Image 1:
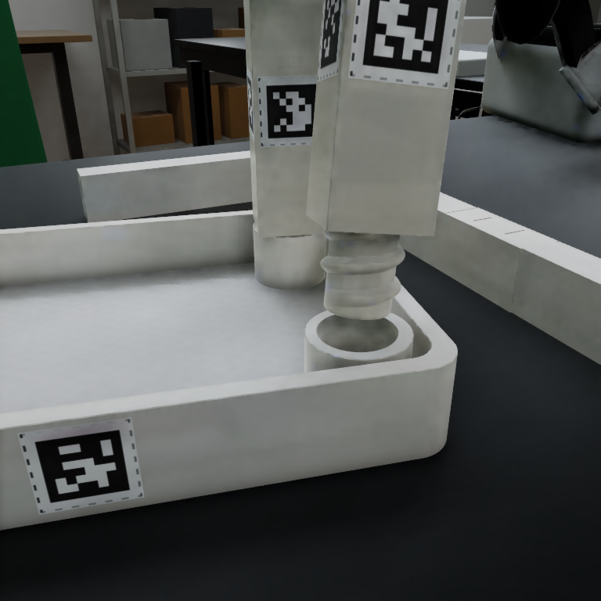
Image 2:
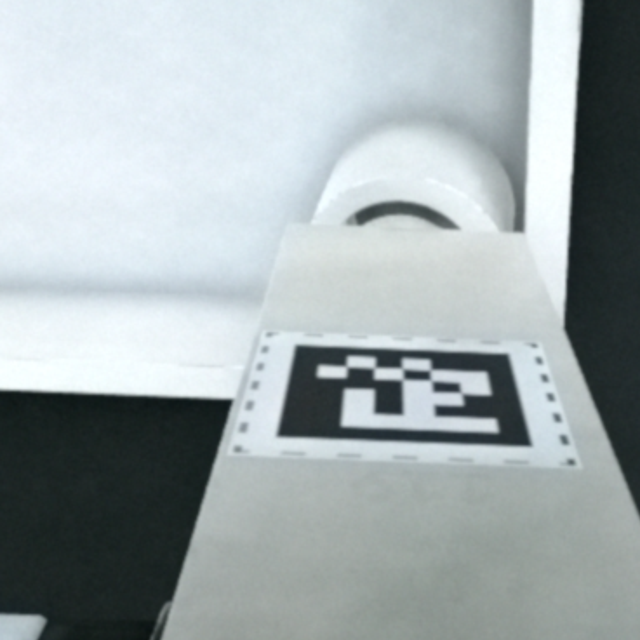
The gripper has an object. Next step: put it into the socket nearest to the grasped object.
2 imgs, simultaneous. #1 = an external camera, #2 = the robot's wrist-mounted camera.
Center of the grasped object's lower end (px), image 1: (356, 310)
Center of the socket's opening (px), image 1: (357, 330)
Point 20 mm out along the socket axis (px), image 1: (359, 269)
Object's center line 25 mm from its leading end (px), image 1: (365, 228)
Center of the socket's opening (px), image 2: (401, 273)
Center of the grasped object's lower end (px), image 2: (399, 278)
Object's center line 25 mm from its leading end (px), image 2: (400, 336)
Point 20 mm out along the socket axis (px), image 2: (385, 337)
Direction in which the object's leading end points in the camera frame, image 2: [-0.01, -0.37, 0.93]
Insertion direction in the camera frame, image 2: [0.11, -0.52, 0.85]
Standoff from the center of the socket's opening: 5.7 mm
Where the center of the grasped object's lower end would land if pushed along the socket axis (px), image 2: (403, 261)
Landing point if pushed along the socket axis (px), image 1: (356, 327)
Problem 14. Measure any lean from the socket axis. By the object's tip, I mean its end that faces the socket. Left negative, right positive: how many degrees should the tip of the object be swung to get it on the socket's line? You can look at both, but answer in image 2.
5°
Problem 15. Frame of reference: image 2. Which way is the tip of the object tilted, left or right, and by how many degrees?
Left, 5 degrees
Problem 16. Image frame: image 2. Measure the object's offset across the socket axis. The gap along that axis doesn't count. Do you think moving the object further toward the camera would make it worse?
Yes
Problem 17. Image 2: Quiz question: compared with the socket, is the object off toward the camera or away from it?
Toward it
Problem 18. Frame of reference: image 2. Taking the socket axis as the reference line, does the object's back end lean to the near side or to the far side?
Near side
